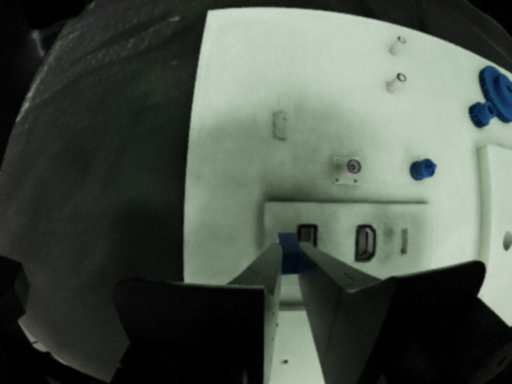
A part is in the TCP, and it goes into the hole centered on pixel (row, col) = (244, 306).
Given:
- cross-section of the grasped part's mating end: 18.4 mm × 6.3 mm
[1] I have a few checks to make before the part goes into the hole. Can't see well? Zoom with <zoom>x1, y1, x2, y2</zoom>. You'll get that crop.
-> <zoom>220, 190, 330, 300</zoom>
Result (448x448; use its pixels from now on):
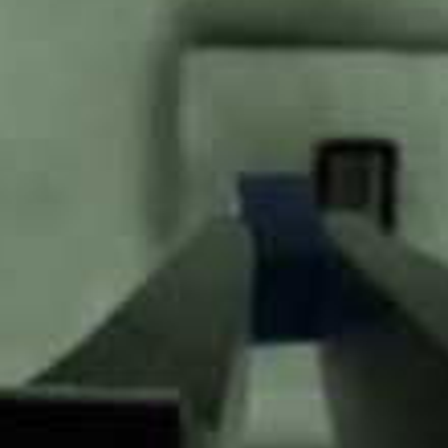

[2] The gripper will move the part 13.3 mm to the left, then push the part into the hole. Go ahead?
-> No. That move goes the wrong way. Swing the part's back end 6° toward the top of the picture, pivoting on its leading end. Turn it 3° clockwise, as seen from its back end. Move the part 13.3 mm to the right. Then guide it straight in.

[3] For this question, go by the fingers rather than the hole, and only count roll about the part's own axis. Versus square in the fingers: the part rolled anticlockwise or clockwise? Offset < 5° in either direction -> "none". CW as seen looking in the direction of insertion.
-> none

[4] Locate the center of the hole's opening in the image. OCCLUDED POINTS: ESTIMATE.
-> (354, 223)

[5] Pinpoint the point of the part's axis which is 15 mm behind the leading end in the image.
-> (276, 268)

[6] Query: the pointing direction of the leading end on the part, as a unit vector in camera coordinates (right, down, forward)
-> [0.03, -0.03, 1.00]

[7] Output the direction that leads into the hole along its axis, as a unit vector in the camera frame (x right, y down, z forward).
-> [0.05, 0.08, 1.00]

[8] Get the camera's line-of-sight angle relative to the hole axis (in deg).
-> 13

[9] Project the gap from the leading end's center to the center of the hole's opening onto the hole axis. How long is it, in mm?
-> Unclear when looking along the axis: about 7 to 22 mm. A side view would help.

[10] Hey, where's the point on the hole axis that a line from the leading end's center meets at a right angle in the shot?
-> (365, 233)

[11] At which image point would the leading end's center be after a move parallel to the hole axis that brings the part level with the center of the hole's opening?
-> (260, 225)

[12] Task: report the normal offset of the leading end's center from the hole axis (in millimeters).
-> 13.3

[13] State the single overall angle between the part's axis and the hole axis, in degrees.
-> 6
